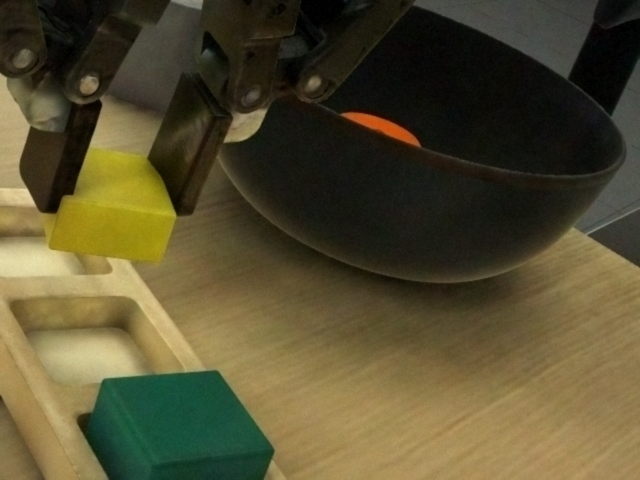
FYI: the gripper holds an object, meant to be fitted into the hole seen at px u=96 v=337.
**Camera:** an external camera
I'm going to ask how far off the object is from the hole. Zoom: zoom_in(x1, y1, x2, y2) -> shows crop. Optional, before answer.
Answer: zoom_in(0, 90, 340, 430)
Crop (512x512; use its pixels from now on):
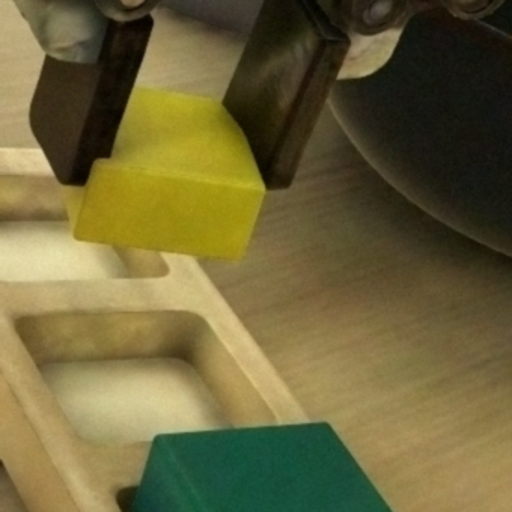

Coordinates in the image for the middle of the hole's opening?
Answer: [145, 372]

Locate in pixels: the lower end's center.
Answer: [145, 206]

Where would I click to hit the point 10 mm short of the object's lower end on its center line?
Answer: [159, 161]

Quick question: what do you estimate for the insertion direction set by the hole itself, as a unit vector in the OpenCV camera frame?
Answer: [-0.31, 0.84, 0.44]

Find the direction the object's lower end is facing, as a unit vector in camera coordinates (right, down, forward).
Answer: [-0.34, 0.83, 0.45]

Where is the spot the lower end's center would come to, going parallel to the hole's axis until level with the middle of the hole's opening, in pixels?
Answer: [116, 310]

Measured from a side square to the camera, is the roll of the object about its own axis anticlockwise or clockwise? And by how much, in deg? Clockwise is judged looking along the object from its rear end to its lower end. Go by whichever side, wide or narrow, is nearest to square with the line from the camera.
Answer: 17° anticlockwise

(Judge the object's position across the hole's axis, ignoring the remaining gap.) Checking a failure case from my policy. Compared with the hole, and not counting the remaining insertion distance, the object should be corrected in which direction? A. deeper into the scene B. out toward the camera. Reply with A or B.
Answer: B

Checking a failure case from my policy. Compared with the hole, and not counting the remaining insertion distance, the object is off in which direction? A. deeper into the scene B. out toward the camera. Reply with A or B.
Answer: A

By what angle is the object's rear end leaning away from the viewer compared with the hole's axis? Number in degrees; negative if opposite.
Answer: -1

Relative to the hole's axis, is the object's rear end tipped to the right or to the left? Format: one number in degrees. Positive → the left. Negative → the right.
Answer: -1

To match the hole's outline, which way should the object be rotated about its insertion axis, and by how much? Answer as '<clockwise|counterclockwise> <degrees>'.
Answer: counterclockwise 13

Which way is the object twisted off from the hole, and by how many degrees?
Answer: Clockwise, 13°
